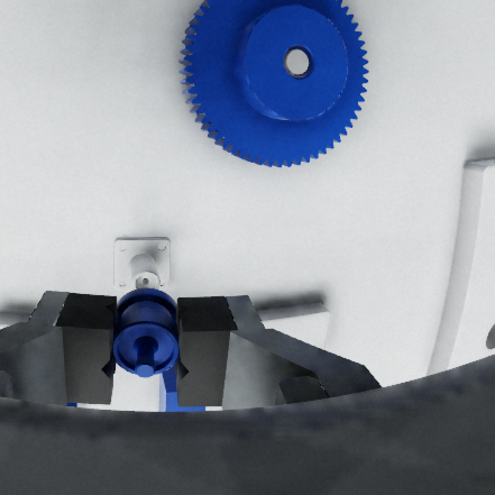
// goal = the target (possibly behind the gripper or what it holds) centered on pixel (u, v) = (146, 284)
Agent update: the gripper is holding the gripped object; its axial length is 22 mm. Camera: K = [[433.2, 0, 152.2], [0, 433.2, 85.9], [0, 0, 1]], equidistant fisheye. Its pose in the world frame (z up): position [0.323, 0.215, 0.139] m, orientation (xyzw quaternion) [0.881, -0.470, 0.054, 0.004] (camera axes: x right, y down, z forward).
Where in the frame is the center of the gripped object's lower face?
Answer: (146, 315)

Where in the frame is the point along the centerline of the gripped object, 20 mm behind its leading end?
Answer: (145, 364)

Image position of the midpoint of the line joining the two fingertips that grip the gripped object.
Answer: (146, 322)

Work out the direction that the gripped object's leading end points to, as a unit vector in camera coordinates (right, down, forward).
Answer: [0.00, 0.03, 1.00]

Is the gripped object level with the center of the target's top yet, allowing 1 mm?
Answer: No

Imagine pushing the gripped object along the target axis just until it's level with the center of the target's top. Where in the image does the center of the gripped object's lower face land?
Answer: (138, 272)

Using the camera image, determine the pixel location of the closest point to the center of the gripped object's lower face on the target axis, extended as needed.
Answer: (156, 328)

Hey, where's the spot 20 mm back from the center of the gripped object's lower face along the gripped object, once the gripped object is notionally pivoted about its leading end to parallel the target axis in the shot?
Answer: (156, 363)

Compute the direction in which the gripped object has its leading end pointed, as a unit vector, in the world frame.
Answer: [0.07, -0.08, -0.99]

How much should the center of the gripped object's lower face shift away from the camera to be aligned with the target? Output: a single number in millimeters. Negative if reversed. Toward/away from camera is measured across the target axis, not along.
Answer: 4.0

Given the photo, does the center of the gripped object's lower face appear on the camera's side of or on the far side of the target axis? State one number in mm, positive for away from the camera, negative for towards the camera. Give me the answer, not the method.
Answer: -4.0

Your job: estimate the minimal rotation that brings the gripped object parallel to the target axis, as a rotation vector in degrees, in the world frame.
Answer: [4, 4, 0]

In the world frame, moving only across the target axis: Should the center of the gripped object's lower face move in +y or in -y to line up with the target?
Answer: -y

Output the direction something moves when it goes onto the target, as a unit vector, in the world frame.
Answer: [0.00, 0.00, -1.00]

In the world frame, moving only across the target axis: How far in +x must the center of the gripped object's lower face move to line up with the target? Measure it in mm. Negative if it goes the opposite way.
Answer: -1.9
